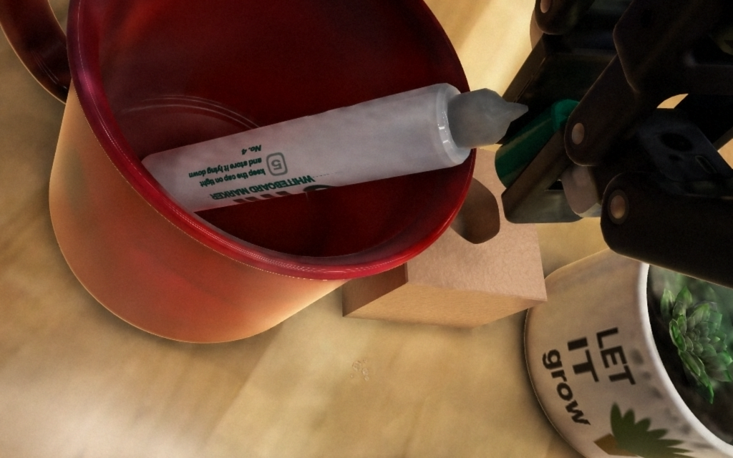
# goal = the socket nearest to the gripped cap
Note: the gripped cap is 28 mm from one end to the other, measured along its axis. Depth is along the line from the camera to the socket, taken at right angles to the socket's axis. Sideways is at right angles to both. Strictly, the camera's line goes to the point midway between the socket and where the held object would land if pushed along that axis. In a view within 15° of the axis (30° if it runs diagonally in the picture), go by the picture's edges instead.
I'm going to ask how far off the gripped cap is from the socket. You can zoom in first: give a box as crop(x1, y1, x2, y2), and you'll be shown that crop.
crop(340, 100, 560, 320)
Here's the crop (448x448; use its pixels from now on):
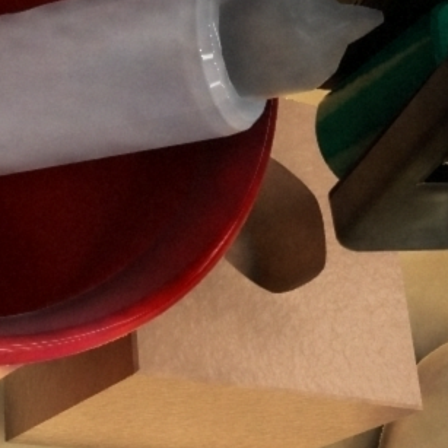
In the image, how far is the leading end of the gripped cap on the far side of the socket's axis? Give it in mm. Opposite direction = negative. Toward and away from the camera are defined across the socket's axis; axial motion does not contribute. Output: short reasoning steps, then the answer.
Leading end at (360, 144), socket at (266, 220)
Gap along the axis ≈ 29.0 mm
Pushed straight in, it lands at (228, 227)
Its miss has a component of 36.1 px to the near side
Scale that way ≈ 4.86 px/mm
Offset = 36.1 / 4.86 = 7.4 mm
So: -7.4
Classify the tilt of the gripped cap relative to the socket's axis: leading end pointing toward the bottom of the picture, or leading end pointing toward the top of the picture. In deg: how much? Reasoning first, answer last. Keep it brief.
Leading end at (360, 144)
10 mm back along its center line: (415, 110)
If it were straight, that would be at (414, 110)
The difference has a component of 1.1 px toward the bottom of the picture
At about 8.13 px/mm, that's 1.1 / 8.13 = 0.1 mm
Its tail end leans asin(0.1 / 10) = 1° that way, so its leading end points toward the top of the picture
So: 1° up
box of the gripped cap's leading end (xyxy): [312, 89, 405, 201]
